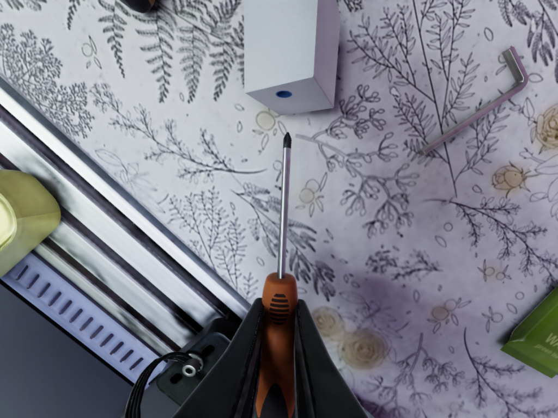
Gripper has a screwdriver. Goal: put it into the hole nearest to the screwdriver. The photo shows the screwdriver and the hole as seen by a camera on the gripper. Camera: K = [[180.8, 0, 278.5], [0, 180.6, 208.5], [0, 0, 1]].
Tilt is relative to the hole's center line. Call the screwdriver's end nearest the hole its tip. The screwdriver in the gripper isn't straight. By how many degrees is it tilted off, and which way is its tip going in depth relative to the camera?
7°, tip away from the camera
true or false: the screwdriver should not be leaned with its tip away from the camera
true
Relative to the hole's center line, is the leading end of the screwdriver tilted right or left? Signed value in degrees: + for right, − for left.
1
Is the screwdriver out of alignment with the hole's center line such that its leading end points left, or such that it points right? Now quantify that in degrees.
right, 1°
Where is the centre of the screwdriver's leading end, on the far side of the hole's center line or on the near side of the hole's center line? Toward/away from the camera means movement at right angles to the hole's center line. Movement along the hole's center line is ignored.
near side
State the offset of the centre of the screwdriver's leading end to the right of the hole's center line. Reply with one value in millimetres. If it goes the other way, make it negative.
2.5
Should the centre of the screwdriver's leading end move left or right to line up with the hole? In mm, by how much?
left, 2.5 mm
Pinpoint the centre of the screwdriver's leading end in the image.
(287, 132)
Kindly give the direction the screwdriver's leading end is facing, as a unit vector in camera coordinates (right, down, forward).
[0.05, -1.00, -0.06]
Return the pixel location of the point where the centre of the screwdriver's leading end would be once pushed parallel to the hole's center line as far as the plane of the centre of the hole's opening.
(289, 90)
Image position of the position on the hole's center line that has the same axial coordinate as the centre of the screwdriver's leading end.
(282, 134)
